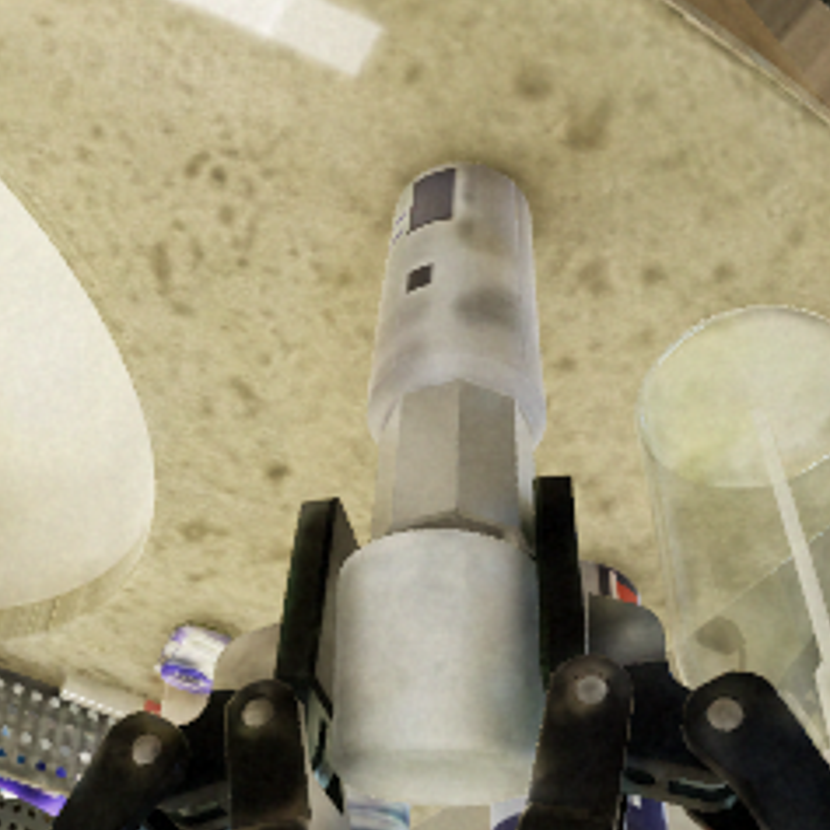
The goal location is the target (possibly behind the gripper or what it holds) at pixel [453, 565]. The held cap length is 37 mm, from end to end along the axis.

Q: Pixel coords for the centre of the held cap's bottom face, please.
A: [441, 577]
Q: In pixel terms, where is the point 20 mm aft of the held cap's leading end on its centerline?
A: [439, 684]
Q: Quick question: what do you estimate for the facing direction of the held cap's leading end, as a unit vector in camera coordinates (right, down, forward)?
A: [-0.02, -0.82, 0.57]
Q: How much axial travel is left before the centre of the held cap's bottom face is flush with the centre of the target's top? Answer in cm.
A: 0.28 cm
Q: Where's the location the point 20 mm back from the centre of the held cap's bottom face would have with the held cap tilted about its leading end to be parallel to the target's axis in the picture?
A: [438, 676]
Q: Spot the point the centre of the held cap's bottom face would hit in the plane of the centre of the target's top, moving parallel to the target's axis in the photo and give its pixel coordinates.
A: [441, 564]
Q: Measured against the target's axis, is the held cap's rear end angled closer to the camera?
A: No
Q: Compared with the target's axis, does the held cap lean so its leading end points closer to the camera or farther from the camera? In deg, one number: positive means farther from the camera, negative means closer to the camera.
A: -8
